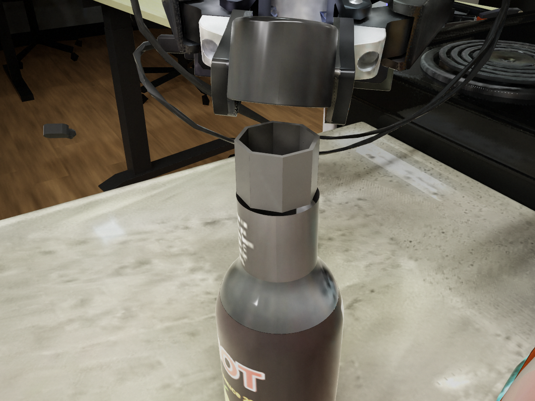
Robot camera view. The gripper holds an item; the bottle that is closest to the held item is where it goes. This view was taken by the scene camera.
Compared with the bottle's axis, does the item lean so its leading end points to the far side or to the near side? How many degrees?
18 degrees to the near side
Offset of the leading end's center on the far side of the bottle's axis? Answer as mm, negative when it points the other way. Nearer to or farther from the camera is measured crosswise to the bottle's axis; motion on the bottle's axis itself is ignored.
0
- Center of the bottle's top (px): (277, 137)
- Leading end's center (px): (278, 102)
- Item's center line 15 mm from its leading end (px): (283, 54)
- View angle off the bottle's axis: 65 degrees
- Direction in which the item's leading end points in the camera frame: [-0.09, 0.97, 0.24]
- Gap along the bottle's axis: 12 mm
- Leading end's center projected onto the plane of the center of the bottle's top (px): (278, 137)
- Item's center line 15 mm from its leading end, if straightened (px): (279, 56)
